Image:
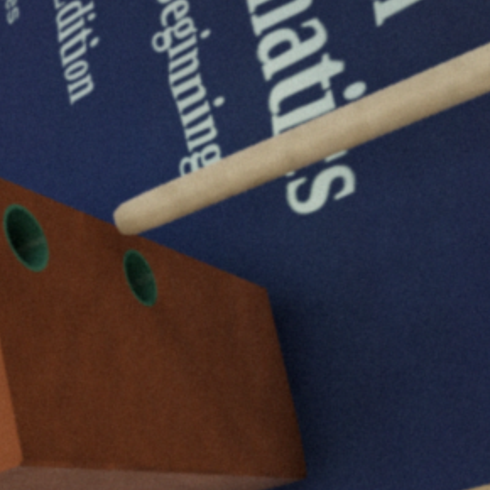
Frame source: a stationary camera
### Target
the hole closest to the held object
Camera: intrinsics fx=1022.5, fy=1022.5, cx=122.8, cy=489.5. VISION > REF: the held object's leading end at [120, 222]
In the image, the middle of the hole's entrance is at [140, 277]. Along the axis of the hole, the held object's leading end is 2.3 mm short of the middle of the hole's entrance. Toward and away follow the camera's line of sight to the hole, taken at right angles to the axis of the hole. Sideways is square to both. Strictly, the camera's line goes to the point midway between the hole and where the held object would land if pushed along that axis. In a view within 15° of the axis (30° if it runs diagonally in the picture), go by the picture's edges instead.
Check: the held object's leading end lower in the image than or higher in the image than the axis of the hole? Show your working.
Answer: Leading end at [120, 222], hole at [140, 277]
Gap along the axis ≈ 2.3 mm
Pushed straight in, it lands at [106, 229]
Its miss has a component of 58.5 px up in the image
Scale that way ≈ 7.43 px/mm
Offset = 58.5 / 7.43 = 7.9 mm
Answer: higher
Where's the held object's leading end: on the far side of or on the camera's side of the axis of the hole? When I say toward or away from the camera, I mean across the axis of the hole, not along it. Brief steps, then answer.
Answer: Leading end at [120, 222], hole at [140, 277]
Gap along the axis ≈ 2.3 mm
Pushed straight in, it lands at [106, 229]
Its miss has a component of 12.4 px towards the camera
Scale that way ≈ 3.28 px/mm
Offset = 12.4 / 3.28 = 3.8 mm
Answer: camera's side
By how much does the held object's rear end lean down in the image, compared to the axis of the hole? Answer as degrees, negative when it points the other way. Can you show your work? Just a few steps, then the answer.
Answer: Leading end at [120, 222]
30 mm back along its center line: [333, 133]
If it were straight, that would be at [326, 126]
The difference has a component of 8.4 px down in the image
At about 8.59 px/mm, that's 8.4 / 8.59 = 1.0 mm
Its rear end leans asin(1.0 / 30) = 2° that way, so its leading end points up in the image
Answer: 2
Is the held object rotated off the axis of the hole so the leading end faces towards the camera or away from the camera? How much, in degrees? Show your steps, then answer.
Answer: If it were straight, the held object would be seen about 64° from end-on
It's seen about 68° from end-on
Its rear end leans 68 - 64 = 4° away from the camera, so its leading end points towards the camera
Answer: towards, 4°
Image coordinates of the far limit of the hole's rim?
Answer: [150, 272]
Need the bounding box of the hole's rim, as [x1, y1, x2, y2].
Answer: [125, 252, 155, 303]
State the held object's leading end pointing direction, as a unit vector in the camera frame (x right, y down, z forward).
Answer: [-0.86, 0.24, 0.45]
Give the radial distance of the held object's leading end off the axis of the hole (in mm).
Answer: 8.7 mm
